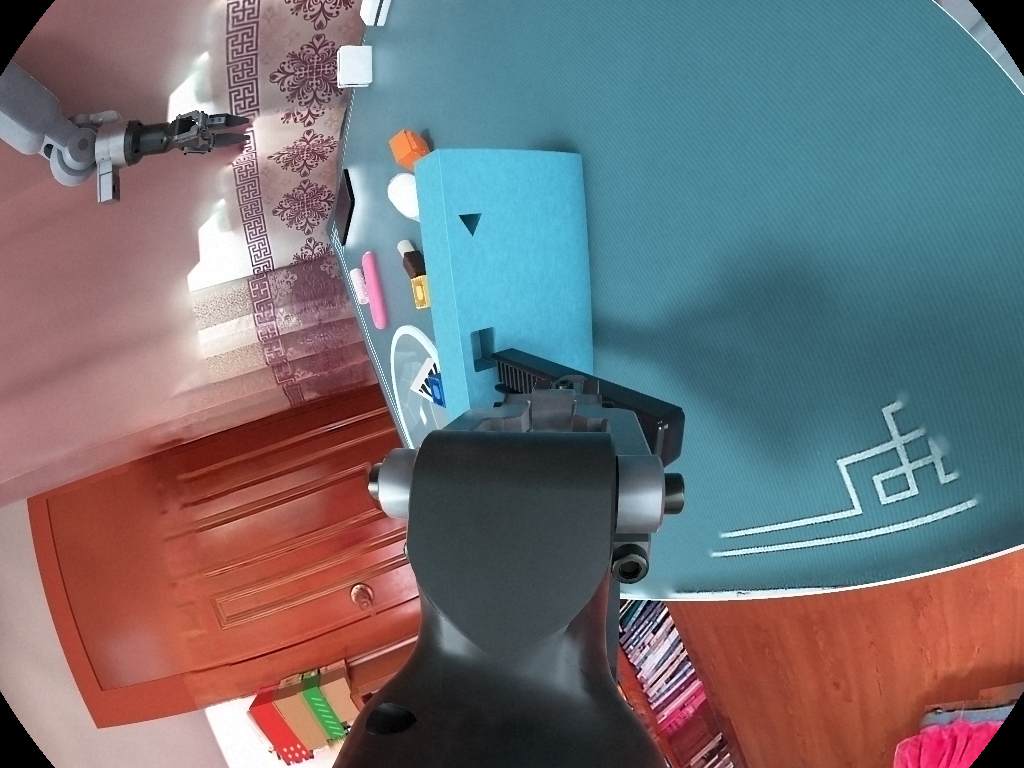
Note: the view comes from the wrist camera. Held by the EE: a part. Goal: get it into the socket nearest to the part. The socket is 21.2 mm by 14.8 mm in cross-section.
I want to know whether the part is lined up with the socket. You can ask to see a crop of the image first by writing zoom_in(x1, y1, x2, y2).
zoom_in(430, 310, 550, 430)
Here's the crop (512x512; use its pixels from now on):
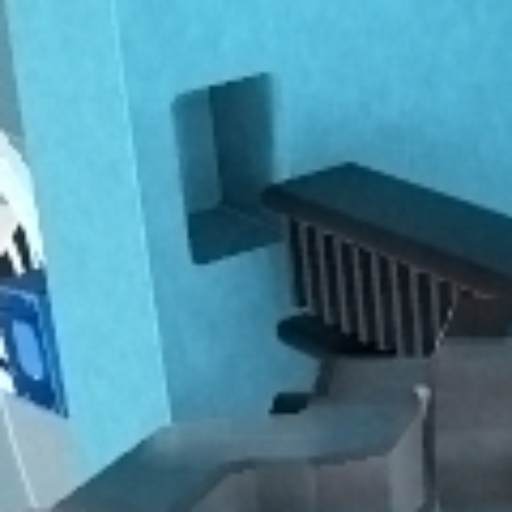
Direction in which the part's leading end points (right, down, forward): [-0.57, -0.26, 0.78]
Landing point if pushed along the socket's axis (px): (305, 247)
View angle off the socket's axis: 33°
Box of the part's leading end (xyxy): [255, 157, 366, 343]
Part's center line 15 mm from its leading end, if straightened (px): (382, 280)
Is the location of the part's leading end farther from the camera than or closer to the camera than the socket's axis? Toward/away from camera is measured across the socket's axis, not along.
Farther
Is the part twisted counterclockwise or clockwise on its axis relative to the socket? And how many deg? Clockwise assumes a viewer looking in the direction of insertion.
0°
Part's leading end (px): (312, 250)
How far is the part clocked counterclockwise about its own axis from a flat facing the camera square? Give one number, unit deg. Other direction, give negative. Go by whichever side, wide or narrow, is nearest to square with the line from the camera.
+34
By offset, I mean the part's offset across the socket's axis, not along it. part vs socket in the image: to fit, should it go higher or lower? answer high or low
high
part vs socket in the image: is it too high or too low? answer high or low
low
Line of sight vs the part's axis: 37°
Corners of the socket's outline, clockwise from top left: (170, 95), (279, 68), (297, 236), (192, 268)
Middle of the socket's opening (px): (235, 168)
